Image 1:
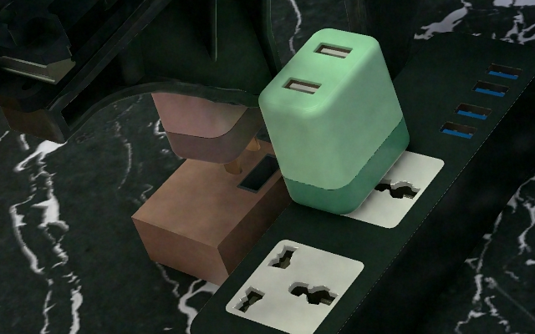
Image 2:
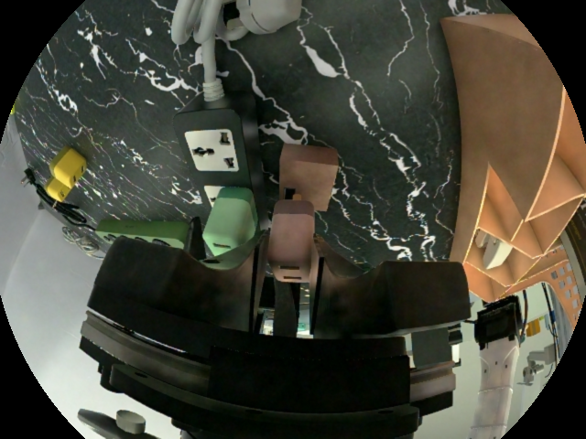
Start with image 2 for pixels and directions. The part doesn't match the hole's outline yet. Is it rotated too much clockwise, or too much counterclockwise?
It's rotated too much counterclockwise.

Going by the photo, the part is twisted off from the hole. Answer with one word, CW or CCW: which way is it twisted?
CCW

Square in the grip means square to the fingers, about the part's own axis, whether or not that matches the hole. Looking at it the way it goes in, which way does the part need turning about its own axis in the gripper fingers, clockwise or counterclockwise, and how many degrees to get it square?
6° clockwise

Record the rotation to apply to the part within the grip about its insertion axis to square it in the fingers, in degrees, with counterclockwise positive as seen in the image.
-6°

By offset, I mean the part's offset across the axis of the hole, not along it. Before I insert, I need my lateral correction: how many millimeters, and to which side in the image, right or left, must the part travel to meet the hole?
7 mm, left

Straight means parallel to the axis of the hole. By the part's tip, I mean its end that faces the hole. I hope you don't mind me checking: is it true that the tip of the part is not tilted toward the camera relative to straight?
No

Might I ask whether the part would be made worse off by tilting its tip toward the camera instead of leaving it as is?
Yes
